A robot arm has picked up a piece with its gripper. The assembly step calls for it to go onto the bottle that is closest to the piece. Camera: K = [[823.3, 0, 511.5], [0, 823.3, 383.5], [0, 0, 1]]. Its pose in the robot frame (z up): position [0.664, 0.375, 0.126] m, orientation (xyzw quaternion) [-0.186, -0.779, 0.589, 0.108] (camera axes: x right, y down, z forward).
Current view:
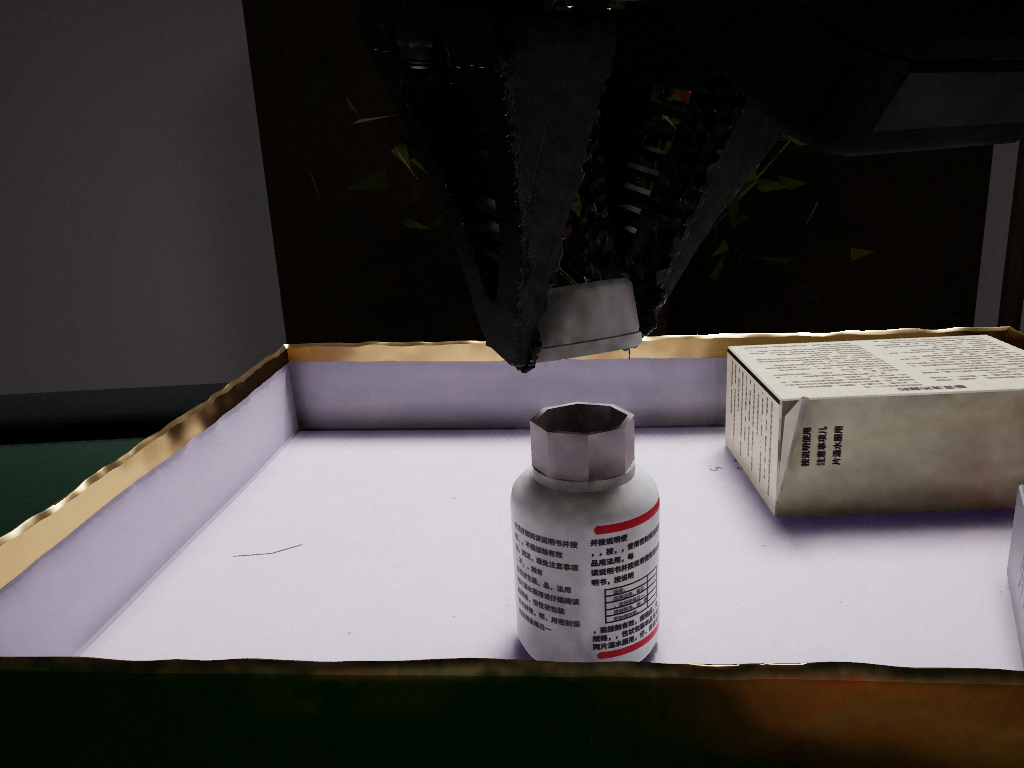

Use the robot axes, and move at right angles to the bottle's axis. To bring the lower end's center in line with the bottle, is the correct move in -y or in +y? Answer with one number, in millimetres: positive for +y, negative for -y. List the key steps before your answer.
Move right ≈ 0.6 mm, along [-0.88, 0.48, 0.00]
Move away from the camera ≈ -0.1 mm, along [-0.48, -0.88, 0.00]
y: 0.6 × 0.48 + -0.1 × -0.88 = 0.4 mm
Final answer: 0.4
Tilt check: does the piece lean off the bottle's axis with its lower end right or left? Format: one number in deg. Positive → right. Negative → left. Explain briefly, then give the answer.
Lower end at (577, 353)
10 mm back along its center line: (571, 310)
If it were straight, that would be at (576, 311)
The difference has a component of 5.6 px left
At about 4.4 px/mm, that's 5.6 / 4.4 = 1.3 mm
Its back end leans asin(1.3 / 10) = 7° that way, so its lower end points right
Final answer: 7
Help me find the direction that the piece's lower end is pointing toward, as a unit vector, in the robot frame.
[-0.01, 0.24, -0.97]
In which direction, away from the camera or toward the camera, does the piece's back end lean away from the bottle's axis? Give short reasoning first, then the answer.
If it were straight, the piece would be seen about 75° from end-on
It's seen about 87° from end-on
Its back end leans 87 - 75 = 12° away from the camera, so its lower end points toward the camera
Final answer: away
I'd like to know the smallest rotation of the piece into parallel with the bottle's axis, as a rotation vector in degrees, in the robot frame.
[-14, -1, 0]
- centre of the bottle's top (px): (582, 417)
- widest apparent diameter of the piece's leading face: 131 px
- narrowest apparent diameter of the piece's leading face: 6 px
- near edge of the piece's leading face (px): (575, 357)
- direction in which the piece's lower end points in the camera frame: [0.16, 0.98, 0.07]
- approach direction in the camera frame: [0.05, 0.96, 0.28]
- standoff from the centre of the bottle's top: 15.5 mm
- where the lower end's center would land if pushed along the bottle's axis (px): (579, 417)
